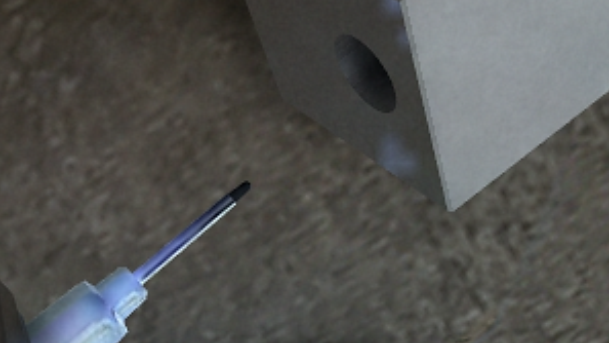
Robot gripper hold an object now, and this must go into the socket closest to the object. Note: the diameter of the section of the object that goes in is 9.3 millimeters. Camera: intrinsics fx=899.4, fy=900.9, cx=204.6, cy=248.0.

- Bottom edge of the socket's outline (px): [391, 112]
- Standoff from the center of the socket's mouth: 21.9 mm
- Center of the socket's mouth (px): [364, 74]
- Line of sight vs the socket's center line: 67°
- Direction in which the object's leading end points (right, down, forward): [0.76, -0.65, 0.09]
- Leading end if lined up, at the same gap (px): [235, 168]
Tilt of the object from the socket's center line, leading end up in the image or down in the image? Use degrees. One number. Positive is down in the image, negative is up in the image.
-4
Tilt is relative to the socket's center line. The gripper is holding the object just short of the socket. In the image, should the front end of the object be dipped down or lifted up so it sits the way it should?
down
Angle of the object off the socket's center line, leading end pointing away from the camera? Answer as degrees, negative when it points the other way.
-3
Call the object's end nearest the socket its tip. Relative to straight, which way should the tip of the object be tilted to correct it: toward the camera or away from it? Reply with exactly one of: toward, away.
away
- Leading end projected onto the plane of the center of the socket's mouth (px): [381, 86]
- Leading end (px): [250, 182]
